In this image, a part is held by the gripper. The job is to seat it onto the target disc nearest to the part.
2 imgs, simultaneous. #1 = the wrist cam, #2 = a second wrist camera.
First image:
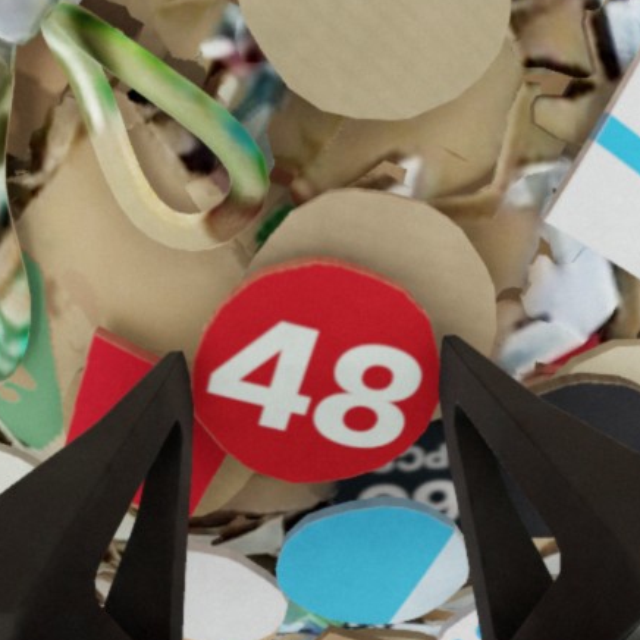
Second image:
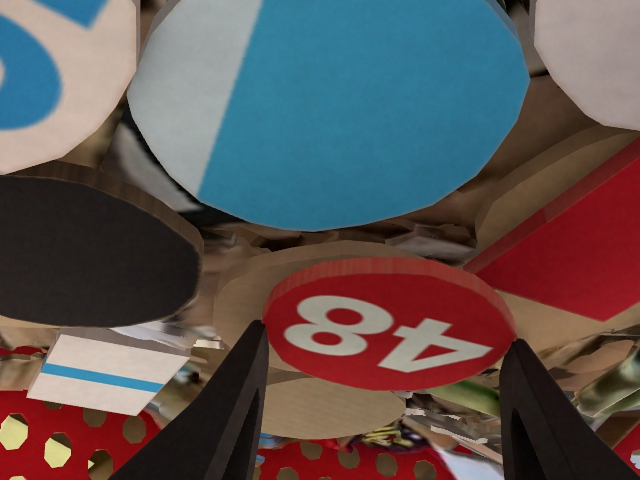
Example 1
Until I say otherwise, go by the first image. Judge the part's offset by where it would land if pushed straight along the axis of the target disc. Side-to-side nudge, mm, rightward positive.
11 mm
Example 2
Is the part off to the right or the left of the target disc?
It's off to the left.
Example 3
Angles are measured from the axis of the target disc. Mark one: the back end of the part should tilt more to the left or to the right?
left
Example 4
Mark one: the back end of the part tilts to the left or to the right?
right
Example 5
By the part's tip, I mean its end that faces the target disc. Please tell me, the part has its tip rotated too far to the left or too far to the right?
Too far to the left.
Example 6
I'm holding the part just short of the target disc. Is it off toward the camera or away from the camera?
It's off away from the camera.
